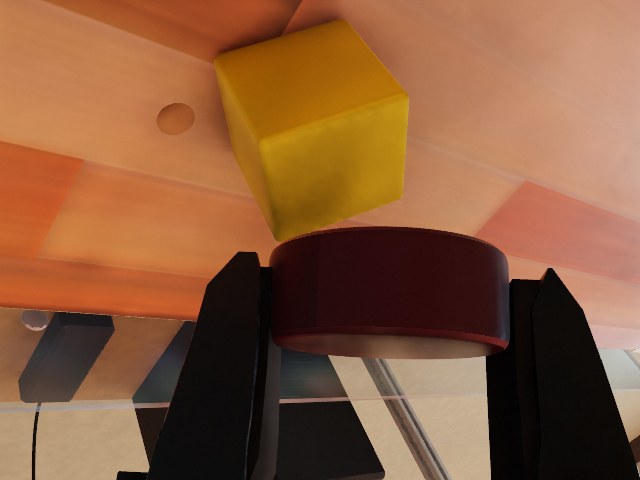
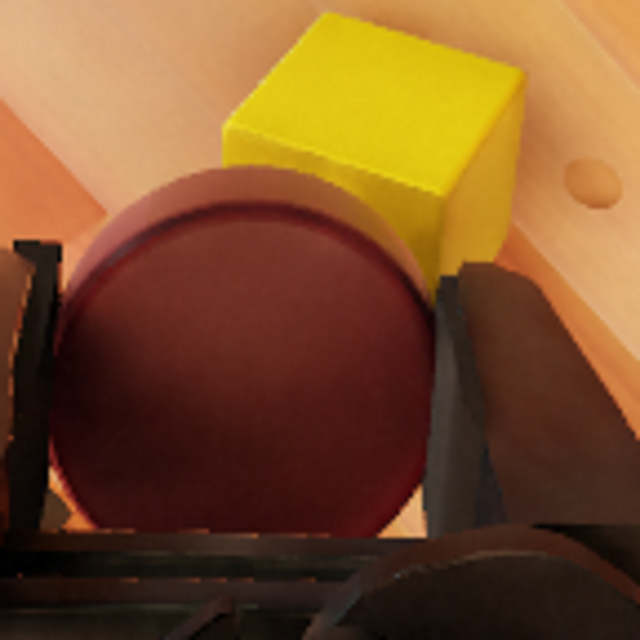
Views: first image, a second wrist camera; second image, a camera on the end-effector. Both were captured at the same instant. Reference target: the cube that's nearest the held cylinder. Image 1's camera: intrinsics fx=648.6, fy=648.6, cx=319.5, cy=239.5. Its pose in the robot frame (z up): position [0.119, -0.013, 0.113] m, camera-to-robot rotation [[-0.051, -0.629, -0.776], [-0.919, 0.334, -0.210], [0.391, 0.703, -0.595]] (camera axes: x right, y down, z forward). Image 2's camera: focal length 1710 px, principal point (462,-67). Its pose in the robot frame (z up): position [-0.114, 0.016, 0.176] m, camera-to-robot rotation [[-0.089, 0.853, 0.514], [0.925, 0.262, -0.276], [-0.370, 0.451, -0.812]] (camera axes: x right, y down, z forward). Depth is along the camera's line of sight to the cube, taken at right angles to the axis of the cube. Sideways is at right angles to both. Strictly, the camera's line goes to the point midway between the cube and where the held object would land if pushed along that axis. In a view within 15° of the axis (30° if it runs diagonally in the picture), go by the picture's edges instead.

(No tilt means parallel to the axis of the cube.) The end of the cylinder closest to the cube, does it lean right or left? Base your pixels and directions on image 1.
It leans right.

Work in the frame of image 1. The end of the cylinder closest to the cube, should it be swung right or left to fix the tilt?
It should be swung left.

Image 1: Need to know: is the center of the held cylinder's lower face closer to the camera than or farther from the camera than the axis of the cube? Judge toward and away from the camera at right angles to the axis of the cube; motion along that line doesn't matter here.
farther

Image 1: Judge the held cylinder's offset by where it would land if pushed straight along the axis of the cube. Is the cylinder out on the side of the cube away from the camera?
Yes

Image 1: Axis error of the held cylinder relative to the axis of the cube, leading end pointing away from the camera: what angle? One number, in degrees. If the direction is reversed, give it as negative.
-16

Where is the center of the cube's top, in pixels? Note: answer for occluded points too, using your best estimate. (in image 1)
(340,175)

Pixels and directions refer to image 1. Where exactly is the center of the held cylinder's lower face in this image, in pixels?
(386,256)

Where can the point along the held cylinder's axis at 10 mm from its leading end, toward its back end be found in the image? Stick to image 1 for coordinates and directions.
(385,311)

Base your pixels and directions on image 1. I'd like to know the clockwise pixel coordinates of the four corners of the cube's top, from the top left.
(260,142), (411,94), (403,200), (277,246)

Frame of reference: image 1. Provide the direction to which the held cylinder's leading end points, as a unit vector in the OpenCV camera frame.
[0.04, -0.96, 0.26]

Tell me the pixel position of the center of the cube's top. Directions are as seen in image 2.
(325,253)

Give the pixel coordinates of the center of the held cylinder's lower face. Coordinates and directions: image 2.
(247,342)

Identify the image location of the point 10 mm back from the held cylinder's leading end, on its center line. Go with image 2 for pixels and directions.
(247,377)

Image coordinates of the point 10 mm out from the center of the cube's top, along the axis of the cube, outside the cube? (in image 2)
(288,304)

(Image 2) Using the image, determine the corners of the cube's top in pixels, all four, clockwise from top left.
(220,124), (445,198), (426,378), (216,302)

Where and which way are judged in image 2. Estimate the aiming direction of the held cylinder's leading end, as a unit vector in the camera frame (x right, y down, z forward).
[-0.12, -0.13, 0.98]

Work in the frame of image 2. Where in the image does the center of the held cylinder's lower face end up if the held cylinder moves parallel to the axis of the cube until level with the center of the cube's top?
(325,236)

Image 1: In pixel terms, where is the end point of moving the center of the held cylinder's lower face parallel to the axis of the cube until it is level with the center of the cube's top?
(341,184)
